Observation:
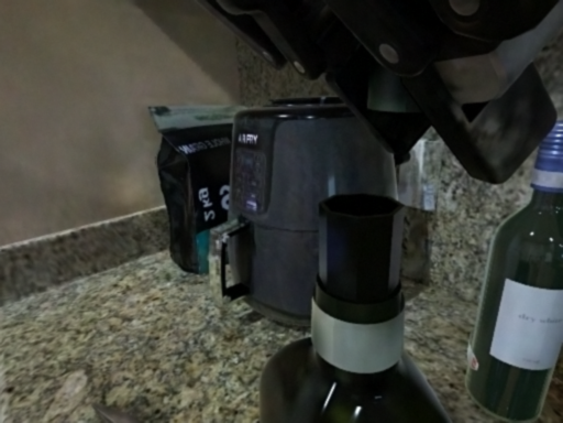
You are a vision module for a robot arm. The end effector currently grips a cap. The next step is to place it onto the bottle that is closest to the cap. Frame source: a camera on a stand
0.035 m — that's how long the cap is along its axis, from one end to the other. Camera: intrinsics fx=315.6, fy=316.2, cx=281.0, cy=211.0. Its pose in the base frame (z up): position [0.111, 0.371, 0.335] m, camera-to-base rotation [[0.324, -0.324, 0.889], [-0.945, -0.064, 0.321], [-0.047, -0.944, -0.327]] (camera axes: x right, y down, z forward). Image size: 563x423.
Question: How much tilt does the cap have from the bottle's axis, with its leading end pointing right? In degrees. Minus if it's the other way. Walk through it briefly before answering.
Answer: Leading end at x=425, y=106
10 mm back along its center line: x=430, y=66
If it were straight, that would be at x=429, y=66
The difference has a component of 0.9 px right
At about 4.23 px/mm, that's 0.9 / 4.23 = 0.2 mm
Its top leans asin(0.2 / 10) = 1° that way, so its leading end points left
So: -1

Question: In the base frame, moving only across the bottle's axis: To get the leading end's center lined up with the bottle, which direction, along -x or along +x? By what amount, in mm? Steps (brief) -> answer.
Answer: Move right ≈ -16.0 mm, along [0.00, -1.00, 0.00]
Move to the far side ≈ -3.7 mm, along [1.00, 0.00, 0.00]
x: -16.0 × 0.0 + -3.7 × 1.0 = -3.7 mm
So: -x, 3.7 mm

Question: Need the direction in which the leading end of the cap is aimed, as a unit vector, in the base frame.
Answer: [0.06, 0.02, -1.00]

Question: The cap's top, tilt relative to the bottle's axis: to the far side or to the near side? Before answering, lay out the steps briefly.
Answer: Leading end at x=425, y=106
10 mm back along its center line: x=430, y=66
If it were straight, that would be at x=429, y=66
The difference has a component of 0.3 px to the near side
At about 0.5 px/mm, that's 0.3 / 0.5 = 0.6 mm
Its top leans asin(0.6 / 10) = 3° that way, so its leading end points to the far side
So: near side

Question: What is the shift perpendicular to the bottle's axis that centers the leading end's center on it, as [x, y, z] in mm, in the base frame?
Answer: [-3.7, 16.0, 0.0]
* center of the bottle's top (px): x=360, y=203
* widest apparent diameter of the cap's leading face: 125 px
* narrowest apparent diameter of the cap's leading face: 11 px
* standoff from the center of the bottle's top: 27.4 mm
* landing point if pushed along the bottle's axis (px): x=416, y=203
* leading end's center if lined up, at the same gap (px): x=364, y=109
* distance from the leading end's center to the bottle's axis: 16.4 mm
